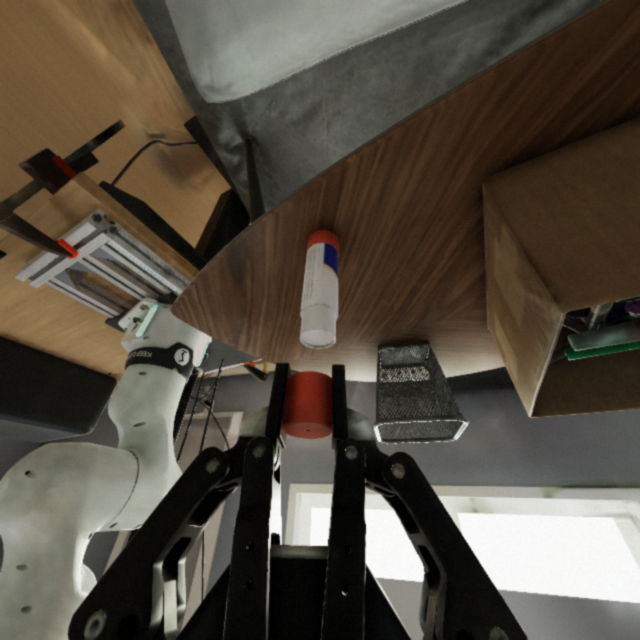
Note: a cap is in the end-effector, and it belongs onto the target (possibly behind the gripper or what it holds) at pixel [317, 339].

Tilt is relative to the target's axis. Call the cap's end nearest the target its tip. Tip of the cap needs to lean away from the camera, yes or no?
No

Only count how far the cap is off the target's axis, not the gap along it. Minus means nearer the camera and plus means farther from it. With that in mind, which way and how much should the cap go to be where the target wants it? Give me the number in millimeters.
+1.9 mm

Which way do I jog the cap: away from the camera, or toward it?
away

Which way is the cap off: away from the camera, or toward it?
toward

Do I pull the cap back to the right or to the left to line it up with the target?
right

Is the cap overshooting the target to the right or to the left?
left
